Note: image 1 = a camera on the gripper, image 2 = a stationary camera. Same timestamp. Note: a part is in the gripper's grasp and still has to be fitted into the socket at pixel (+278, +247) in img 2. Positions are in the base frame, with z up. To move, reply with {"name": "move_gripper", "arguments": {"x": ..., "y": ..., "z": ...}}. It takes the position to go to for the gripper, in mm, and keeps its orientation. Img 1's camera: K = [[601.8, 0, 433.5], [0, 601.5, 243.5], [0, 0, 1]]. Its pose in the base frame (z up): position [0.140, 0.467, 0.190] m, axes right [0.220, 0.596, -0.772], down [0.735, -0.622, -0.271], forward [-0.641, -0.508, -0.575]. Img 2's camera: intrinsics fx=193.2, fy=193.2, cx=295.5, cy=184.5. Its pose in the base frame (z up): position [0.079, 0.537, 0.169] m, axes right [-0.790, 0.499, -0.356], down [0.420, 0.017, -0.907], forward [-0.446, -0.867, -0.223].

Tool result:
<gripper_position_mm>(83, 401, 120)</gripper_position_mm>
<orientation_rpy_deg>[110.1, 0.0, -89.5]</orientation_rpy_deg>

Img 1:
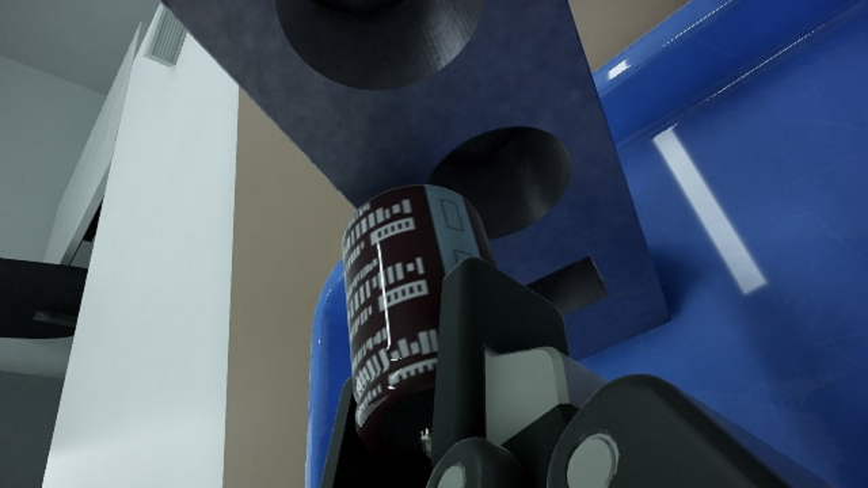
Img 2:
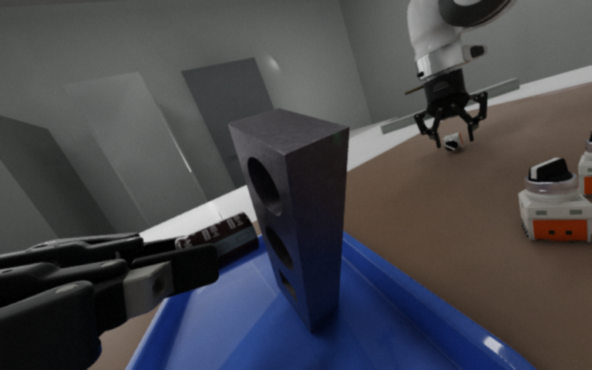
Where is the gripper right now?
(83, 401, 120)

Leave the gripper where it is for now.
{"name": "move_gripper", "arguments": {"x": 83, "y": 401, "z": 120}}
